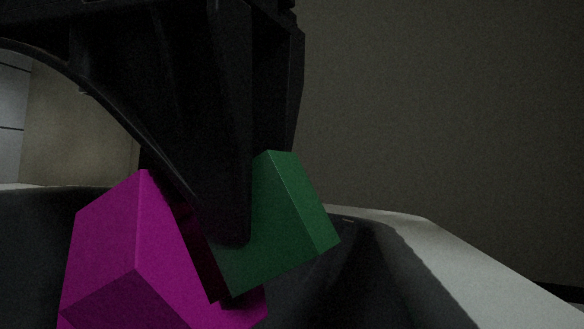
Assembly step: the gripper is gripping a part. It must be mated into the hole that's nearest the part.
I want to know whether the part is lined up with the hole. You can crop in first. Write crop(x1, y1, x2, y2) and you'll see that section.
crop(130, 129, 330, 329)
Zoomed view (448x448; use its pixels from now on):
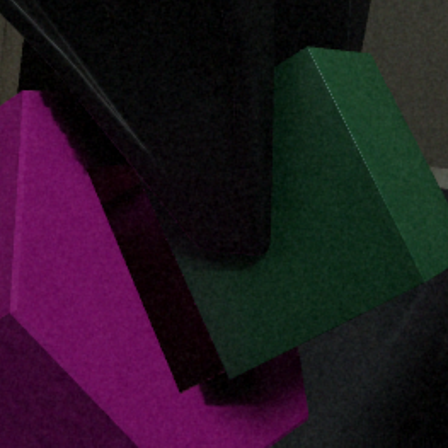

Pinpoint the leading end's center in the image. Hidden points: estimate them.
(220, 252)

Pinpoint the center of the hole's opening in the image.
(178, 264)

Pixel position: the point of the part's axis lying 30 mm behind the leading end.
(363, 173)

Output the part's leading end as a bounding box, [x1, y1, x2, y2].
[129, 148, 302, 380]

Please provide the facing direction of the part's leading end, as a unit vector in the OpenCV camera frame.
[-0.81, 0.49, 0.32]

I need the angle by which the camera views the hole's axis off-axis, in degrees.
56.5 deg

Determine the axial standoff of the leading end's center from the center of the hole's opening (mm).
8.0 mm

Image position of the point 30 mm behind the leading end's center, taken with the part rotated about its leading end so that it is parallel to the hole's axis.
(364, 173)

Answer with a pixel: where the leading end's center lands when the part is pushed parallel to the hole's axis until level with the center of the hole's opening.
(184, 272)

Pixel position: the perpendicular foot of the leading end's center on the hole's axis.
(214, 245)

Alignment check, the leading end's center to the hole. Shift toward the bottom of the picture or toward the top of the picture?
up

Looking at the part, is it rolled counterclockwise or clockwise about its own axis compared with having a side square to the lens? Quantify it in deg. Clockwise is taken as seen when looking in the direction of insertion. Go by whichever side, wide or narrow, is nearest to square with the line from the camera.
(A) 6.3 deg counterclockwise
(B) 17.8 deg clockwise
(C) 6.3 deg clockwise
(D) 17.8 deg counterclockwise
C

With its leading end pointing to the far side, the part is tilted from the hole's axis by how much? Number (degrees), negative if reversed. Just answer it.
0.4

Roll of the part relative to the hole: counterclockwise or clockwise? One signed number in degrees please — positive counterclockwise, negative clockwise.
0.9

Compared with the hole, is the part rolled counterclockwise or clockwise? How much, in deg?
counterclockwise, 0.9 deg

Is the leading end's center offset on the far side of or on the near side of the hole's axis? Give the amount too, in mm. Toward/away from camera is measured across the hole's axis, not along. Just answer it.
far side, 0.6 mm
